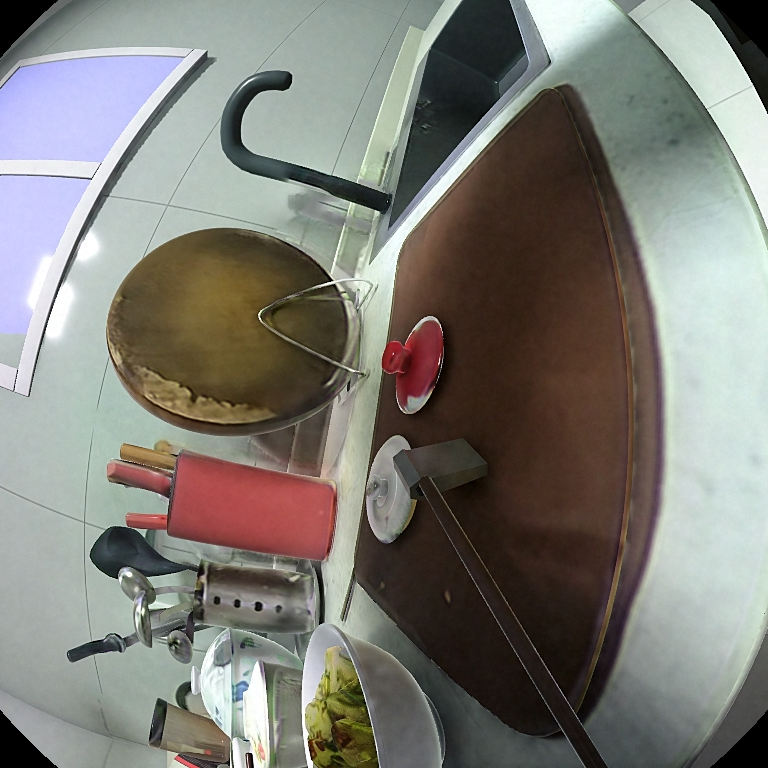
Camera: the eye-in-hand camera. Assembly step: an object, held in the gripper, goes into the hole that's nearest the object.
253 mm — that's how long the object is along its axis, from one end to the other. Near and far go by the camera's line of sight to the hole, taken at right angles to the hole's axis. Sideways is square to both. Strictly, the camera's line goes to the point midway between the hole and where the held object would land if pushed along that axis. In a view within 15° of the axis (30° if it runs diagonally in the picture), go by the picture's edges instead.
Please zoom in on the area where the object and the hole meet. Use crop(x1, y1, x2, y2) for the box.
crop(370, 430, 470, 530)
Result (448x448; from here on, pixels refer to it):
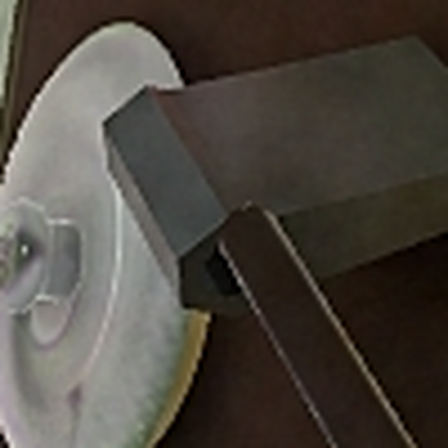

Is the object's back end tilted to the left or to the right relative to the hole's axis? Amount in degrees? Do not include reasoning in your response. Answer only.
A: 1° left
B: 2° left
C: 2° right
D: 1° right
B

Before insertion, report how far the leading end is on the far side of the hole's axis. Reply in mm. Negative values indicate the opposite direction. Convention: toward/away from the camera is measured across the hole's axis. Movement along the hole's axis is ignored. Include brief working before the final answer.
Leading end at [240, 220], hole at [233, 269]
Gap along the axis ≈ 1.6 mm
Pushed straight in, it lands at [235, 212]
Its miss has a component of 47.5 px nearer to the camera
Scale that way ≈ 6.83 px/mm
Offset = 47.5 / 6.83 = 7.0 mm
=> -7.0

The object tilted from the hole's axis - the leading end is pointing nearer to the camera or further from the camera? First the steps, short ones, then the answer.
If it were straight, the object would be seen about 40° from end-on
It's seen about 38° from end-on
Its back end leans 40 - 38 = 2° nearer to the camera, so its leading end points further from the camera
=> further

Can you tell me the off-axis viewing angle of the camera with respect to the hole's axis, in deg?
42°

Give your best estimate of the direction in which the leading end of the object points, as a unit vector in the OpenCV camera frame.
[-0.20, -0.29, 0.93]

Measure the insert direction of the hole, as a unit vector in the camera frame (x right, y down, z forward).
[-0.25, -0.32, 0.92]

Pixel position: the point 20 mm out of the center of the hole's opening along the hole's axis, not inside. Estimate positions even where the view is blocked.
[301, 380]

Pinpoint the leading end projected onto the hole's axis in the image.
[238, 277]

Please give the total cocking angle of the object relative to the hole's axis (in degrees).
3°
